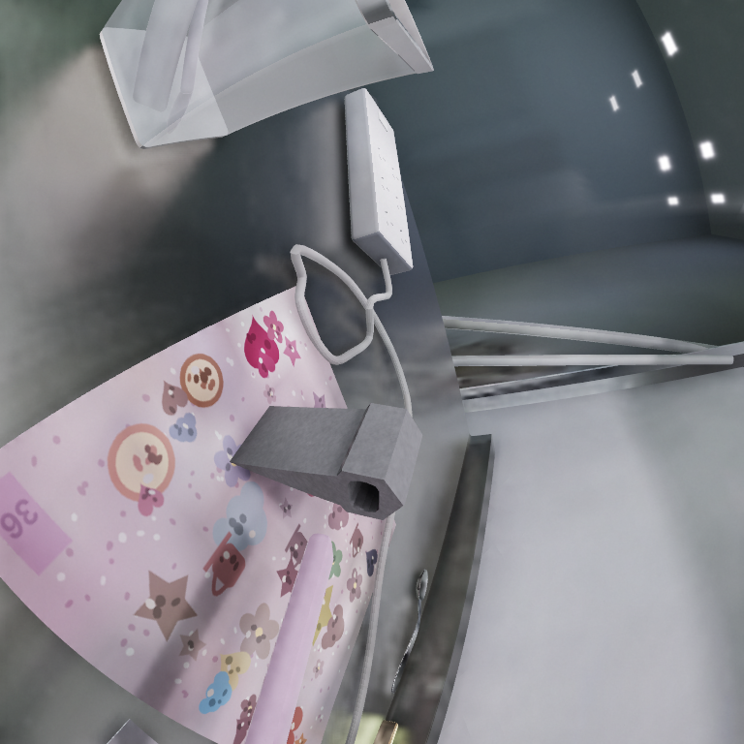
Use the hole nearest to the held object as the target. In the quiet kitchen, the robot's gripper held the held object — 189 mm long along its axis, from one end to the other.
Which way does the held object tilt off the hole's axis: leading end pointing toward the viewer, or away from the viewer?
away
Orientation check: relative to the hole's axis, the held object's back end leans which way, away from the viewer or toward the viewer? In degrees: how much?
9° toward
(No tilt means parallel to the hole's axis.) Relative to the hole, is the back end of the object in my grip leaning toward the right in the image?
Yes
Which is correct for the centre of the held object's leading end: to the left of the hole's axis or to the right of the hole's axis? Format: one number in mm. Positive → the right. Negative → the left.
-7.4
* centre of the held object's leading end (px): [323, 543]
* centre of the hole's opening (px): [363, 497]
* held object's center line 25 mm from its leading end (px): [304, 606]
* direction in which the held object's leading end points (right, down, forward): [0.14, -0.46, 0.88]
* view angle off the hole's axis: 56°
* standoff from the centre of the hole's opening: 23.7 mm
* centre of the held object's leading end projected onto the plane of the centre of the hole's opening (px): [344, 491]
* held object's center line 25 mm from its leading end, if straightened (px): [295, 607]
